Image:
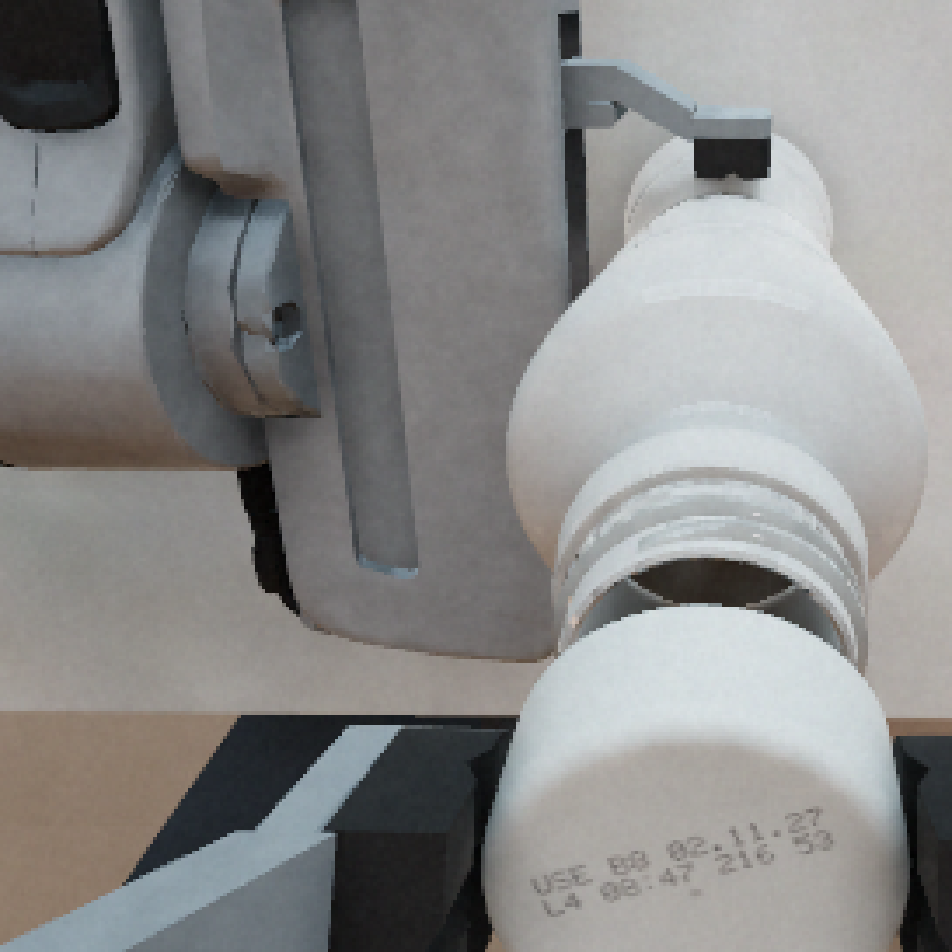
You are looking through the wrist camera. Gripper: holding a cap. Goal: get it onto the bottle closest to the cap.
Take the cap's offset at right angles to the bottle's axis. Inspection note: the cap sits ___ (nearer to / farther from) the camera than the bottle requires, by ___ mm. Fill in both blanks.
Farther from, 4.2 mm

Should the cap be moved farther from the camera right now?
No

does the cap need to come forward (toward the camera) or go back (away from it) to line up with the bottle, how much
forward, 4.2 mm

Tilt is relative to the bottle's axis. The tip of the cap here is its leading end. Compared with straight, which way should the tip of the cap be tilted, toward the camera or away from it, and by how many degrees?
Toward the camera, 2°
